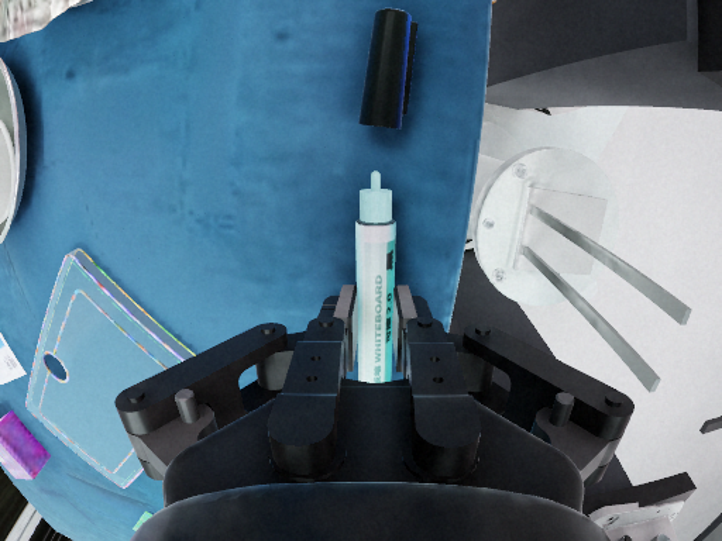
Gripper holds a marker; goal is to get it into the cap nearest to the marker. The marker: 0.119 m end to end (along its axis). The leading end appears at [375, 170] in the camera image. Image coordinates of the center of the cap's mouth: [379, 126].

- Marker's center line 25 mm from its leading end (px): [375, 233]
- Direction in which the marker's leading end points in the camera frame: [-0.01, -0.93, -0.36]
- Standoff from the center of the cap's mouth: 17.2 mm
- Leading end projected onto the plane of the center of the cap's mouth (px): [380, 126]
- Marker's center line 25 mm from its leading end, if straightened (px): [368, 232]
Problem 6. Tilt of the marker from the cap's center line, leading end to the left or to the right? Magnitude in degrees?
7 degrees left
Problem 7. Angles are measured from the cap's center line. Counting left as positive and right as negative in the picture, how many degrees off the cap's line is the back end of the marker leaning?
-7°
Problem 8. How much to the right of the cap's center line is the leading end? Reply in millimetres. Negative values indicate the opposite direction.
0.5
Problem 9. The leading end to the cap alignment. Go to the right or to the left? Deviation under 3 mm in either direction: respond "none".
none
